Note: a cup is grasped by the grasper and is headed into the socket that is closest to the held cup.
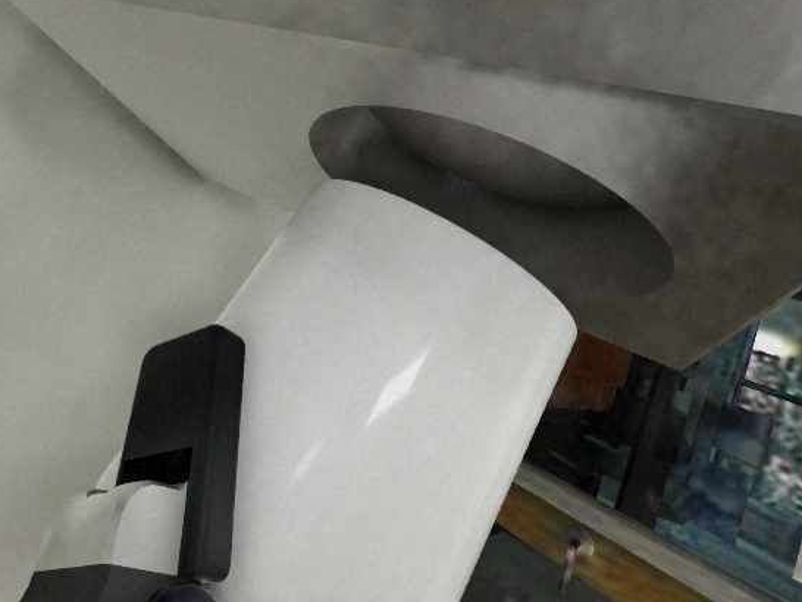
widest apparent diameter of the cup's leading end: 300 px
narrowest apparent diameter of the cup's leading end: 70 px
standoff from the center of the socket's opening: 6.6 mm
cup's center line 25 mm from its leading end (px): x=377, y=350
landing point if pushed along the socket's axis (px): x=443, y=234
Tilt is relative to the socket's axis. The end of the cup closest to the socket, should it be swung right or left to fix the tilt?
It should be swung left.
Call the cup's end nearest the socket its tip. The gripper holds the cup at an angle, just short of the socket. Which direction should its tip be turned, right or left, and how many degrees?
Left, 5 degrees
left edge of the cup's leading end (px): x=316, y=192
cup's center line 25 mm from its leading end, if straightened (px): x=386, y=355
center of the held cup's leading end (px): x=432, y=258
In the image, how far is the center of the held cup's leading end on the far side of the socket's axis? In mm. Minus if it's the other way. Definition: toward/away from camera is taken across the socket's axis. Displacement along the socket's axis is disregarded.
20.6
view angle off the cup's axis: 76 degrees
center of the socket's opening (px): x=462, y=210
